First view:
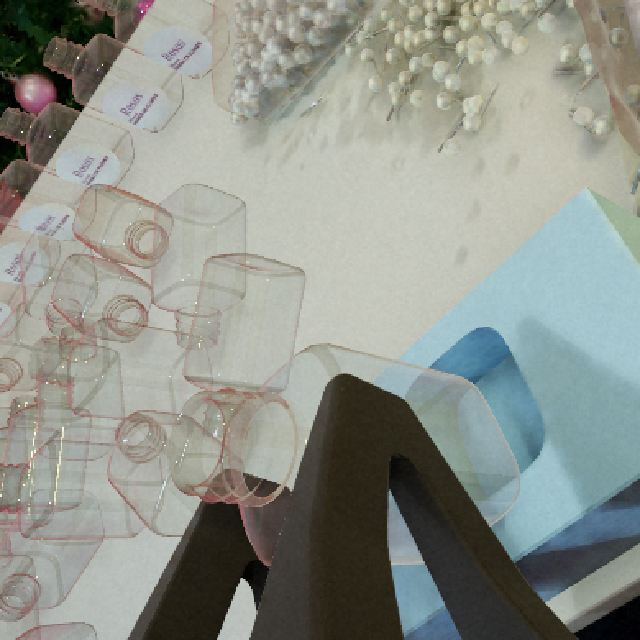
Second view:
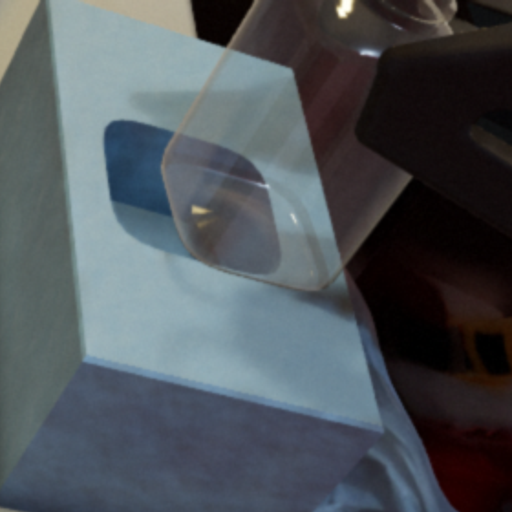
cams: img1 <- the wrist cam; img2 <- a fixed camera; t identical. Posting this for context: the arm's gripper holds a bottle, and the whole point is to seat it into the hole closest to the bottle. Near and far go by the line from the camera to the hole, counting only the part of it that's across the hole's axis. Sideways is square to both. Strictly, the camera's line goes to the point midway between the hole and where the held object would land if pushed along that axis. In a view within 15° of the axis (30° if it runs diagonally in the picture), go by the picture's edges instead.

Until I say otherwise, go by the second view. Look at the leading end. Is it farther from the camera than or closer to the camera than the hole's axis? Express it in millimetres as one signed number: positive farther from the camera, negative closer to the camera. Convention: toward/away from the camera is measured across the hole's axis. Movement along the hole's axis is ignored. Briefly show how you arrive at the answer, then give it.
The second view: leading end at x=239, y=228, hole at x=192, y=195
The first view: leading end at x=453, y=468, hole at x=467, y=419
Let g be the gap along the axis, d the offset away from the second view's camera, and s the offset to the right in the second view
s ≈ 9.5 mm
In the second view it looks -0.4 mm out along the axis: 0.83 g + 0.56 d - 0.01 s = -0.4
In the first view it looks 1.5 mm out along the axis: 0.65 g - 0.75 d - 0.13 s = 1.5
Solving: g = 1.3 mm, d = -2.5 mm
=> -2.5
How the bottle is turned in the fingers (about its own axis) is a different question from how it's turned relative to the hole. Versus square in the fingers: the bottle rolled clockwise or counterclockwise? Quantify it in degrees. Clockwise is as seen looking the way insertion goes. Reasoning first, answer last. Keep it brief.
Across its leading end, its midline runs from x=164, y=208 to x=310, y=248
Square in the fingers, that would run from x=164, y=205 to x=311, y=251
So it's rolled about 3° counterclockwise
=> 3° counterclockwise
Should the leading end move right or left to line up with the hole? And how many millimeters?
9.5 mm left
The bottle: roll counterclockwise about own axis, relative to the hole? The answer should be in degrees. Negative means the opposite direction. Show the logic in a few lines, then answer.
Across its leading end, its midline runs from x=164, y=208 to x=310, y=248
Matched to the hole, that would run from x=164, y=206 to x=311, y=250
So it's rolled about 2° counterclockwise
=> 2
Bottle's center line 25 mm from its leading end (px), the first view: x=365, y=459
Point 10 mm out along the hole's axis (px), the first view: x=434, y=414
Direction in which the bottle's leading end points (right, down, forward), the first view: [0.63, 0.28, 0.73]
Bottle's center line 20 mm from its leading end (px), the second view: x=302, y=135
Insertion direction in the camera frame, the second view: [-0.37, 0.60, 0.71]
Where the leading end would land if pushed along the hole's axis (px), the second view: x=235, y=234
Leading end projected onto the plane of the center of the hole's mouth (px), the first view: x=457, y=468
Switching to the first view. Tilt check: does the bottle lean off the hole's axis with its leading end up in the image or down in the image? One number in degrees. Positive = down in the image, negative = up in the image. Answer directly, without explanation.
1
